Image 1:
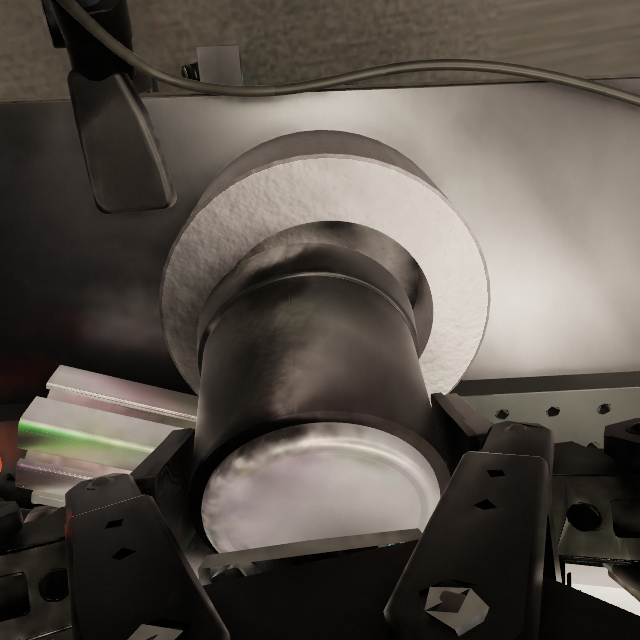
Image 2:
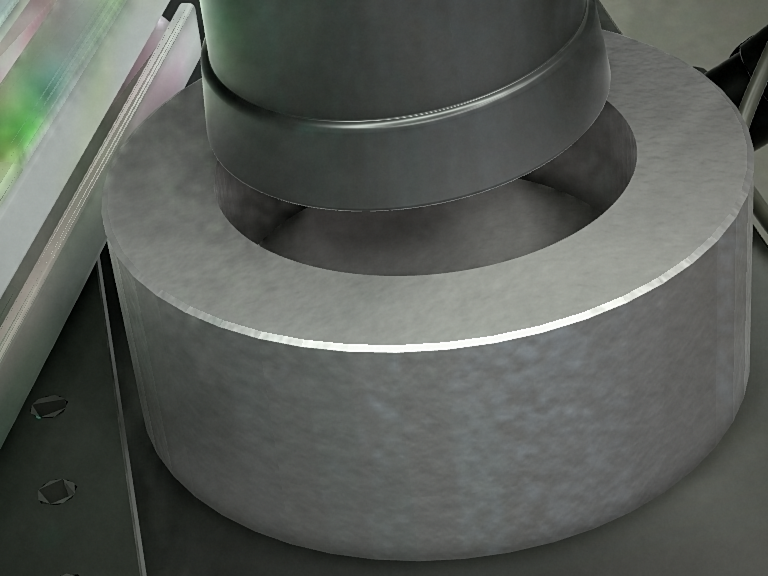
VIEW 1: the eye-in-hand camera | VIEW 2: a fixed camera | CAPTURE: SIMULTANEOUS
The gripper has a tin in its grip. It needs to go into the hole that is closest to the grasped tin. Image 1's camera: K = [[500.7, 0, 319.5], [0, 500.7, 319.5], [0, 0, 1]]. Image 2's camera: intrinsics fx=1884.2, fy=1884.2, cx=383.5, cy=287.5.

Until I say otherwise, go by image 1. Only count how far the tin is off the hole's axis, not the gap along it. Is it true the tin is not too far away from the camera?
No
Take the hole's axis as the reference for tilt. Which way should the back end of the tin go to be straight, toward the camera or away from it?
Toward the camera, by 4°.
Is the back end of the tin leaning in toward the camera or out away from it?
away
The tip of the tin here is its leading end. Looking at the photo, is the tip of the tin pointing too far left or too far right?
It's pointing too far left.
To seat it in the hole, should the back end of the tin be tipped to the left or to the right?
left
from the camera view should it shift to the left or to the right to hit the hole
to the right
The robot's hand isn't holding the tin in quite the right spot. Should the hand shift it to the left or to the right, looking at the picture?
It should shift it to the right.
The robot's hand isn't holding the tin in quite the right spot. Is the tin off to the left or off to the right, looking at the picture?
It's off to the left.
